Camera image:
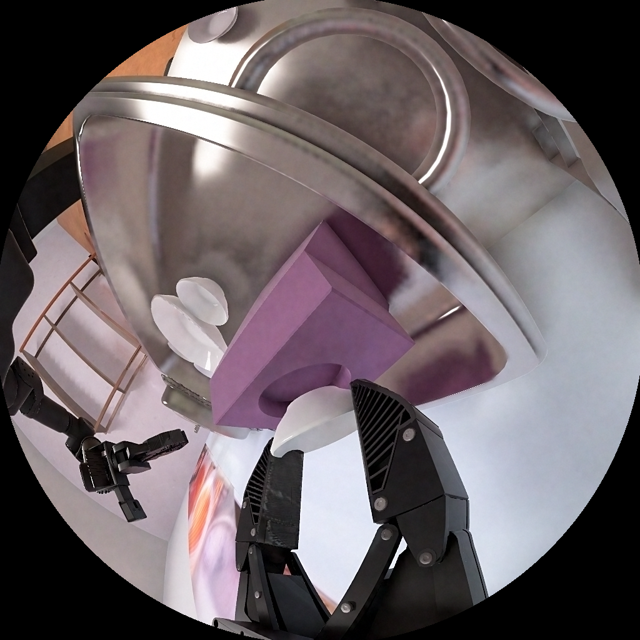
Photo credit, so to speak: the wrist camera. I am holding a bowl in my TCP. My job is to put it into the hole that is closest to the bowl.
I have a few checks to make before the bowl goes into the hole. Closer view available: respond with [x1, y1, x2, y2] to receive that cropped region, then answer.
[230, 310, 400, 480]
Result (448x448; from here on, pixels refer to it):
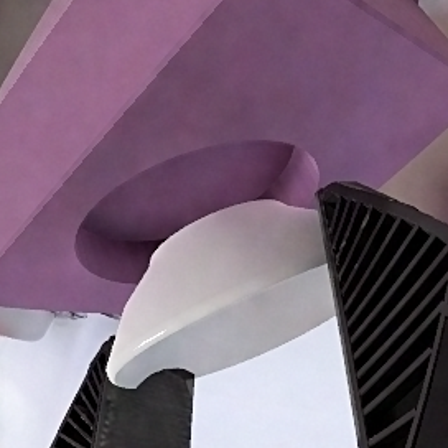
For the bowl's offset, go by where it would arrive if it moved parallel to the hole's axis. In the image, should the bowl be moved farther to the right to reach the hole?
No
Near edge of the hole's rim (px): (174, 156)
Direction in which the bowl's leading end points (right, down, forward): [-0.40, -0.68, 0.61]
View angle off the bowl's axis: 70°
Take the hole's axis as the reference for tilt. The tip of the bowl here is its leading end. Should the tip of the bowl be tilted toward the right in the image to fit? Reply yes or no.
yes
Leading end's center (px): (220, 241)
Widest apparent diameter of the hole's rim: 256 px
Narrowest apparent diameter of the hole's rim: 120 px
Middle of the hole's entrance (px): (201, 223)
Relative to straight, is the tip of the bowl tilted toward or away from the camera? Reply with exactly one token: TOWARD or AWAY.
TOWARD
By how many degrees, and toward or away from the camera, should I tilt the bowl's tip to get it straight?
5 degrees, away from the camera.
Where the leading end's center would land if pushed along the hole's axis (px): (211, 218)
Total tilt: 5°
